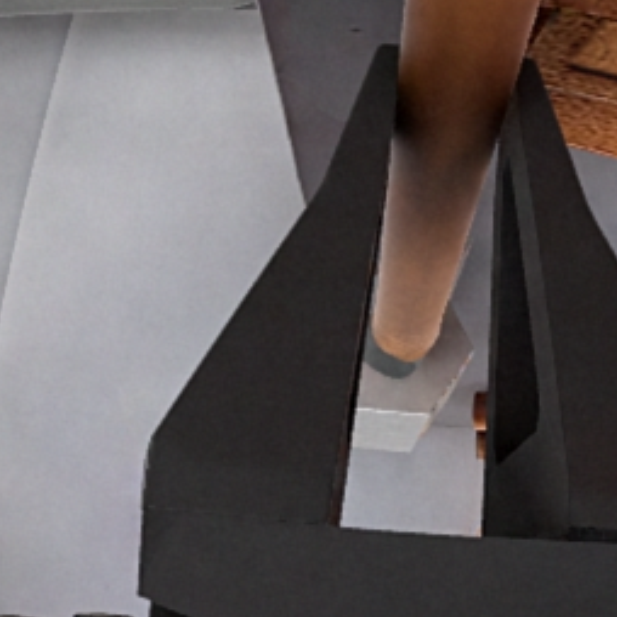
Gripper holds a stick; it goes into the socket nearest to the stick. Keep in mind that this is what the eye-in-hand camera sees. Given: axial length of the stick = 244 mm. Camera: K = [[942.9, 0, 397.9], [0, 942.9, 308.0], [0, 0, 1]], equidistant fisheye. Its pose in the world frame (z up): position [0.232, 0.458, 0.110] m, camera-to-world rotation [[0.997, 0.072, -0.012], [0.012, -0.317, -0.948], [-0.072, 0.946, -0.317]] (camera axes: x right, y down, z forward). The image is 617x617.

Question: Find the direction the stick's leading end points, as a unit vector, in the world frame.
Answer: [-0.04, -1.00, 0.00]
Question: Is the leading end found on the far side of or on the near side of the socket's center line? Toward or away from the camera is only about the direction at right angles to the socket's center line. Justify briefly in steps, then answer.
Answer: Leading end at (405, 328), socket at (393, 342)
Gap along the axis ≈ 2.4 mm
Pushed straight in, it lands at (405, 331)
Its miss has a component of 13.9 px to the far side
Scale that way ≈ 3.4 px/mm
Offset = 13.9 / 3.4 = 4.1 mm
Final answer: Far side
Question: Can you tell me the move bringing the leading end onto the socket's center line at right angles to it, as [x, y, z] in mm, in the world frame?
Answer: [-3.1, 0.2, 3.6]
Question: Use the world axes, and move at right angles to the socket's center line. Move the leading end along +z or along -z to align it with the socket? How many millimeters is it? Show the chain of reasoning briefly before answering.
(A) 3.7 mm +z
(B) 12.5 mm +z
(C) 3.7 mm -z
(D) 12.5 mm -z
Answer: Move right ≈ -2.4 mm, along [0.98, -0.06, 0.17]
Move to the far side ≈ -4.1 mm, along [0.17, -0.01, -0.99]
z: -2.4 × 0.17 + -4.1 × -0.99 = 3.7 mm
Final answer: A
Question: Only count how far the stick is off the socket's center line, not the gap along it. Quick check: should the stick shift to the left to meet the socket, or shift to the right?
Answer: It should shift to the left.
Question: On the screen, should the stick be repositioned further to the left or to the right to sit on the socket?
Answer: It should be repositioned further to the left.
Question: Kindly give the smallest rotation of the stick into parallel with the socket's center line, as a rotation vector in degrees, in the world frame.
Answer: [0, 0, -1]
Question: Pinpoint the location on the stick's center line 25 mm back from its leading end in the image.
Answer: (411, 300)
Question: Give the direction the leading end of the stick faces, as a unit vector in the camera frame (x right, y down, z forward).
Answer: [-0.05, 0.31, 0.95]
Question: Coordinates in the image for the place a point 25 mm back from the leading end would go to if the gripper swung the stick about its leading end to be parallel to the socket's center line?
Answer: (413, 299)
